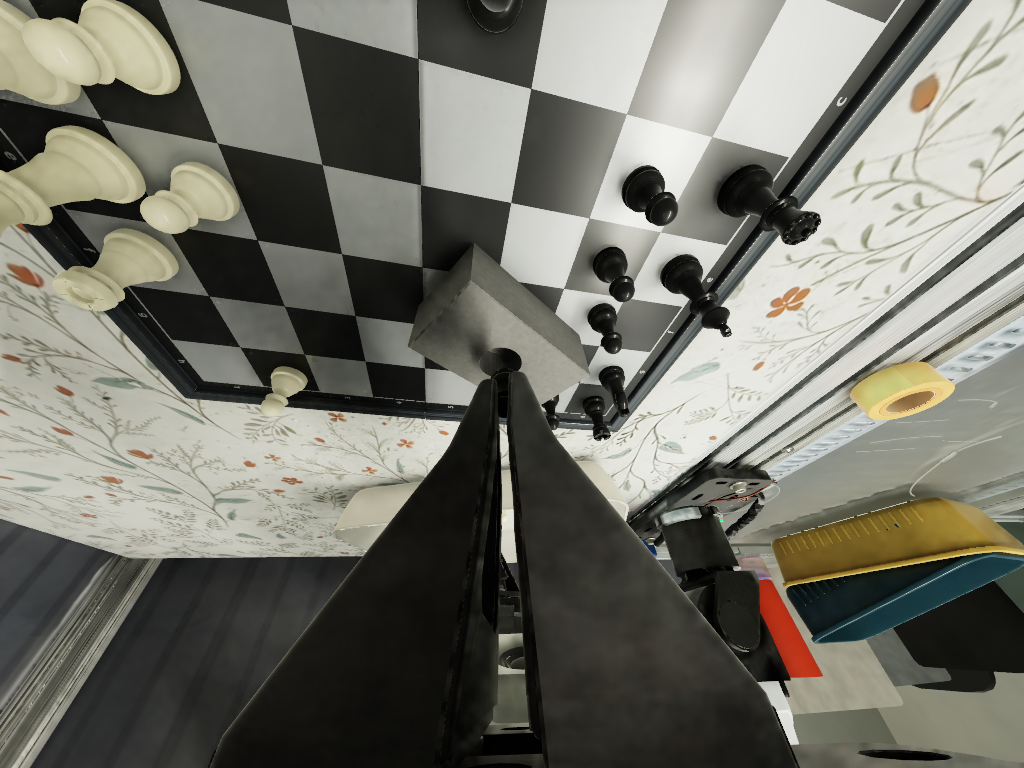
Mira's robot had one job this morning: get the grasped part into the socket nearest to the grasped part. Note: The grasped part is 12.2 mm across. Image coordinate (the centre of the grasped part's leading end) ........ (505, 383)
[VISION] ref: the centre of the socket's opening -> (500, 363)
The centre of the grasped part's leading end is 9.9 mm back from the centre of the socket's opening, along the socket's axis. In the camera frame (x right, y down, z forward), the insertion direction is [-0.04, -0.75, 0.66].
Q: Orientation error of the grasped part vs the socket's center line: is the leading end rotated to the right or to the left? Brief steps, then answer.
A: Leading end at (505, 383)
20 mm back along its center line: (505, 406)
If it were straight, that would be at (507, 429)
The difference has a component of 1.8 px to the left
At about 3.16 px/mm, that's 1.8 / 3.16 = 0.6 mm
Its tail end leans asin(0.6 / 20) = 2° that way, so its leading end points to the right
Final answer: right

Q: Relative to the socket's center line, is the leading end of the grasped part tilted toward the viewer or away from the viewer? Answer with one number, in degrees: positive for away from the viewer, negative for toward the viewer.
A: 28

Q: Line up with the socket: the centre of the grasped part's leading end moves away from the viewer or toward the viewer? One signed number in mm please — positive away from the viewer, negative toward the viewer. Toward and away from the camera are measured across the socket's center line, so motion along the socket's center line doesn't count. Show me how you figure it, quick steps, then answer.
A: Leading end at (505, 383), socket at (500, 363)
Gap along the axis ≈ 9.9 mm
Pushed straight in, it lands at (505, 364)
Its miss has a component of 0.9 px away from the viewer
Scale that way ≈ 1.82 px/mm
Offset = 0.9 / 1.82 = 0.5 mm
Final answer: -0.5
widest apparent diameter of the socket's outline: 43 px
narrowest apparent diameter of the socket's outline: 30 px
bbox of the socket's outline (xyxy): [479, 347, 521, 377]
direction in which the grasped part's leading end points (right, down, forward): [-0.01, -0.36, 0.93]
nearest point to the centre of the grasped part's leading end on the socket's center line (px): (500, 382)
